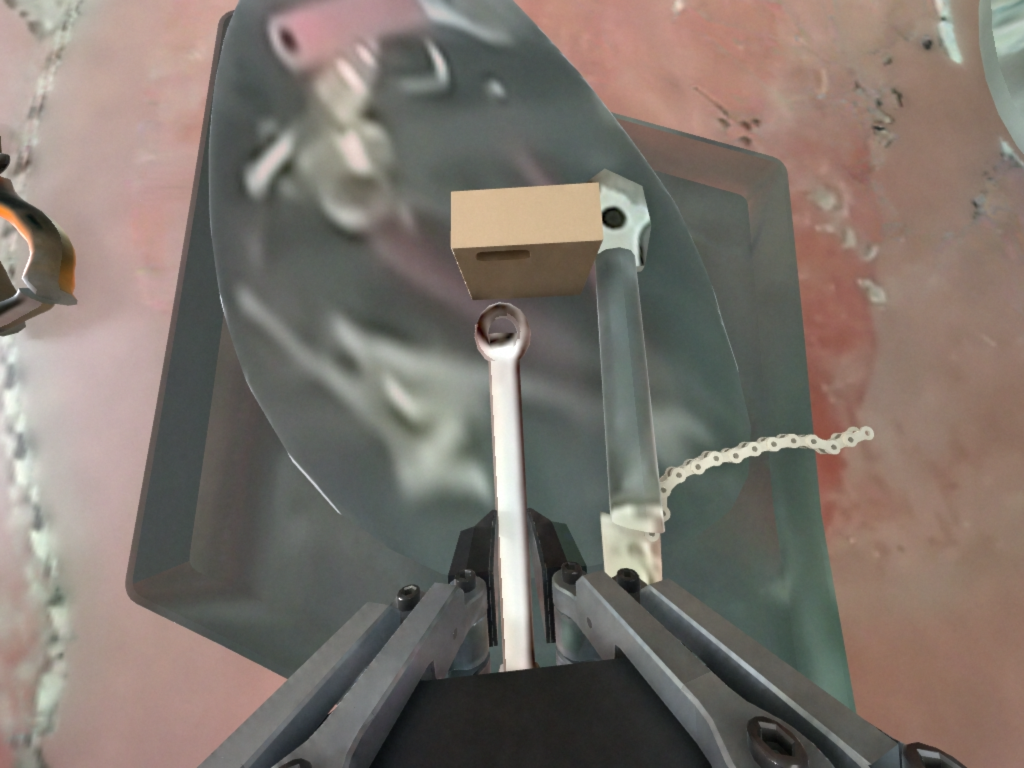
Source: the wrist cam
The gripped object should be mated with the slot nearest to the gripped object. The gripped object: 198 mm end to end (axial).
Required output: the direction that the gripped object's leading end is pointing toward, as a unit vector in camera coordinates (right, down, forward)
[-0.05, -1.00, 0.01]
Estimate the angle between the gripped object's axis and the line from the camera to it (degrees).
74°
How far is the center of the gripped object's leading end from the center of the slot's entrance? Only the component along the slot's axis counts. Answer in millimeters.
25.9 mm
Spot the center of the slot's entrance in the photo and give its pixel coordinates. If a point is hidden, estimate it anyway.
[503, 255]
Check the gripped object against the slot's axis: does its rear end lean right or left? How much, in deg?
right, 1°
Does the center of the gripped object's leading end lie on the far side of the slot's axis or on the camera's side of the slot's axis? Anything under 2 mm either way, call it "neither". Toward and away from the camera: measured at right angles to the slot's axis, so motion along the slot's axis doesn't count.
camera's side
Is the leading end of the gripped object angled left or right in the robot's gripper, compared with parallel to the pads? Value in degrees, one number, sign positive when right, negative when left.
0
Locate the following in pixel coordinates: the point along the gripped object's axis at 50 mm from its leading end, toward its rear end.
[505, 409]
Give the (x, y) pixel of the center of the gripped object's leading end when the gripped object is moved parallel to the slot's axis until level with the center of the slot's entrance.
[499, 251]
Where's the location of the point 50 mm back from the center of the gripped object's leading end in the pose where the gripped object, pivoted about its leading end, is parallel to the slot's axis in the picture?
[503, 409]
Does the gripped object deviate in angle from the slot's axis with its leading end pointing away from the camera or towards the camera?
towards
